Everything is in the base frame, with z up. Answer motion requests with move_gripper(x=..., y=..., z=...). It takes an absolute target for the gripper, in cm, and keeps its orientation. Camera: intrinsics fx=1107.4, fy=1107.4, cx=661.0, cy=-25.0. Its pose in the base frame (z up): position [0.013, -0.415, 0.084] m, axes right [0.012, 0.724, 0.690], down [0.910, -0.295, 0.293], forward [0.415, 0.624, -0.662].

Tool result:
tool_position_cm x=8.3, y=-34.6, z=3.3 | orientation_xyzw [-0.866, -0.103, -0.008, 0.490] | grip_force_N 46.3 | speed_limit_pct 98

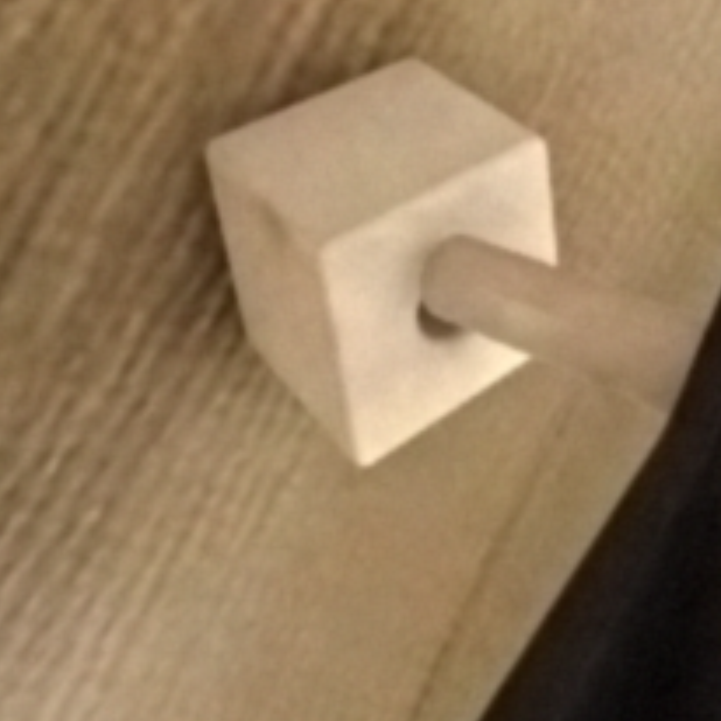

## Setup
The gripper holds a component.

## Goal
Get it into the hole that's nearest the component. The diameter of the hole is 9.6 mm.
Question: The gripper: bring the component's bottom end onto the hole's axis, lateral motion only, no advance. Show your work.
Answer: Now at x=8.3, y=-34.6, z=3.3
Move by x=0.6, y=0.2, z=0.0
x: 8.3 + 0.6 = 8.9
y: -34.6 + 0.2 = -34.4
z: 3.3 + 0.0 = 3.3
Answer: move_gripper(x=8.9, y=-34.4, z=3.3)
